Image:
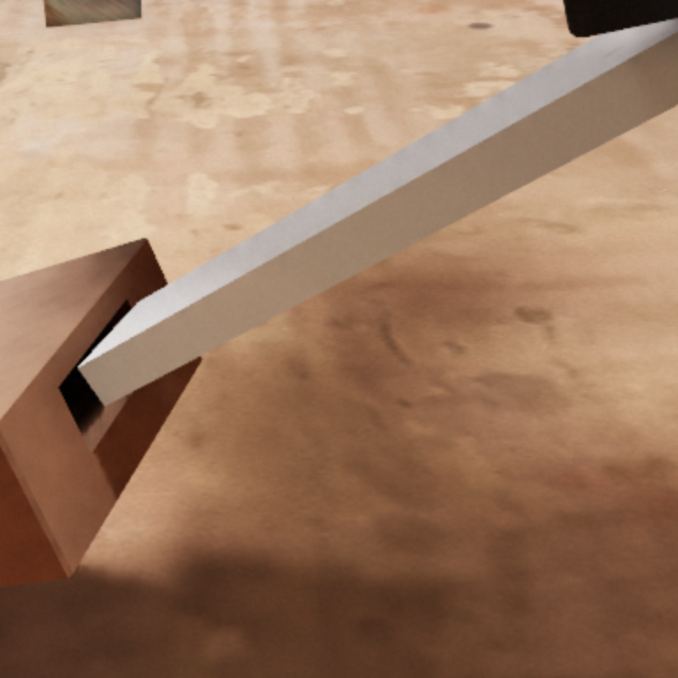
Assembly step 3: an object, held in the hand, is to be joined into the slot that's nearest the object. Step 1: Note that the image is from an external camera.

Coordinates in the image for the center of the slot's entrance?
(109, 372)
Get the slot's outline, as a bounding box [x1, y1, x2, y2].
[58, 298, 154, 454]
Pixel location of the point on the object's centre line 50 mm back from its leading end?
(466, 160)
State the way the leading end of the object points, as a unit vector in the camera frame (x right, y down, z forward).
[-0.69, 0.44, 0.57]
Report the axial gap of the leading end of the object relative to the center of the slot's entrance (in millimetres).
3.9 mm
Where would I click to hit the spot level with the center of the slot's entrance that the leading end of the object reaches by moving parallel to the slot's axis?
(97, 357)
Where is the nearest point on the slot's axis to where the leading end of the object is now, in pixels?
(134, 366)
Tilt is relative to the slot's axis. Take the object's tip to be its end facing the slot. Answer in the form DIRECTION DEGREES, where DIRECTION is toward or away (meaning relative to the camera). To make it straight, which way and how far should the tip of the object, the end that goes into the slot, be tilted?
toward 4
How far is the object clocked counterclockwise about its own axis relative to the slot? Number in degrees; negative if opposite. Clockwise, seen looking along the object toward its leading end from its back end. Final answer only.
-4
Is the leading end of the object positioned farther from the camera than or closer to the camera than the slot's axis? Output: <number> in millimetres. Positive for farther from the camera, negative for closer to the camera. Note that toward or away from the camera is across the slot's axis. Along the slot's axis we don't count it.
-2.3
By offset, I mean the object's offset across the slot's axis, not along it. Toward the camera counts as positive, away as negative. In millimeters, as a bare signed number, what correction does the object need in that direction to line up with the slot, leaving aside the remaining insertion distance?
-2.3
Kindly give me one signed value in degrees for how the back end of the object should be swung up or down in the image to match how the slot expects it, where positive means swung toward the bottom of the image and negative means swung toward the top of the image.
+13°
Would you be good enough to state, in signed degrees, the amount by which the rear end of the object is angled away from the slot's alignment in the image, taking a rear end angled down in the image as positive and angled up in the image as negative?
-13°
